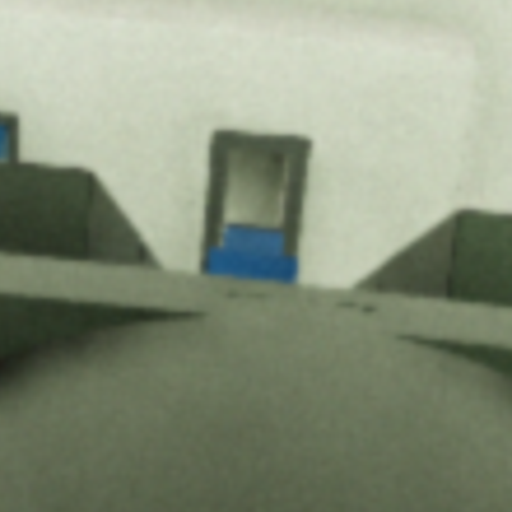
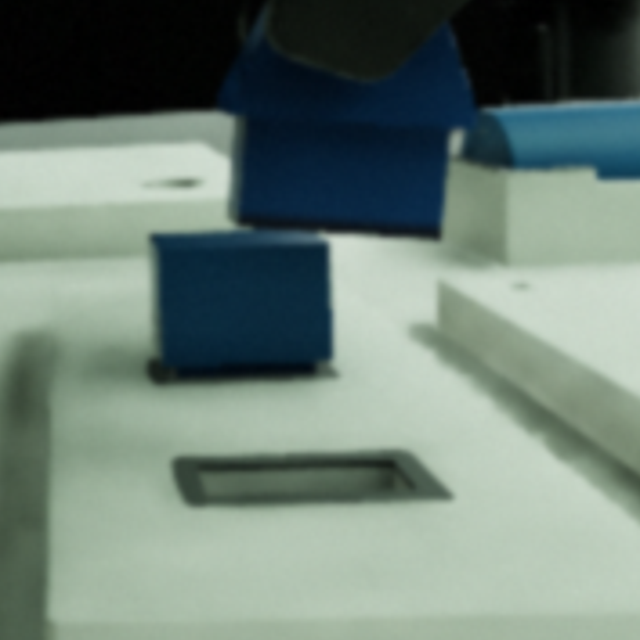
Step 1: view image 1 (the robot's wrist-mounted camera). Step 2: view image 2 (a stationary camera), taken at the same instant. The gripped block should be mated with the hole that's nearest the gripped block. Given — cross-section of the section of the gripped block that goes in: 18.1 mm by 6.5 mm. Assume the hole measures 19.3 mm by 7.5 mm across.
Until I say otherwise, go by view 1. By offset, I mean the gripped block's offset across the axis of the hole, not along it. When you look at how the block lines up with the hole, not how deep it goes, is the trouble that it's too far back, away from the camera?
No
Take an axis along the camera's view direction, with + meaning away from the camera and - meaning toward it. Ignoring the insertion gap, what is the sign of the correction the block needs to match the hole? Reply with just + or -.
+
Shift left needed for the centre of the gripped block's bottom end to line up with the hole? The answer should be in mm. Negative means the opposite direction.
-0.5
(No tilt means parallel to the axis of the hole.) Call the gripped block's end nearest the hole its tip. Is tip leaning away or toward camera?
away
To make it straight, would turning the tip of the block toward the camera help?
Yes
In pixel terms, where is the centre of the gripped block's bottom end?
(244, 298)
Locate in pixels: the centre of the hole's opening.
(252, 218)
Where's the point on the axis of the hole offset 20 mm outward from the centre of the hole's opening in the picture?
(248, 305)
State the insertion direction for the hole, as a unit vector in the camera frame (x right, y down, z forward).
[0.11, -0.60, 0.80]
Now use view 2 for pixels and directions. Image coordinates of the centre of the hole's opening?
(302, 476)
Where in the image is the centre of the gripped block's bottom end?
(329, 228)
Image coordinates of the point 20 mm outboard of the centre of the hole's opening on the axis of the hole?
(296, 271)
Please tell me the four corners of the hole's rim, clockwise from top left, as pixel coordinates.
(195, 464), (393, 459), (419, 490), (205, 495)
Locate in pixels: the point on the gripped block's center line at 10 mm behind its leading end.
(338, 123)
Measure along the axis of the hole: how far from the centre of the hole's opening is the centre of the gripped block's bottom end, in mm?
23.9 mm
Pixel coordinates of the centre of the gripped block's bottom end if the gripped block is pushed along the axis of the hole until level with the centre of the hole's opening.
(336, 473)
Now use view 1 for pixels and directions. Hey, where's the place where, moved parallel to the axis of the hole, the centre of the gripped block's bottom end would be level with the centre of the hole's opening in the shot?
(250, 194)
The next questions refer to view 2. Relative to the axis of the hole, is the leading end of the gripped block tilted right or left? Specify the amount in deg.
left, 6 degrees
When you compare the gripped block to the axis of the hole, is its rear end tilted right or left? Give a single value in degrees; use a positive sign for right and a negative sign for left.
6
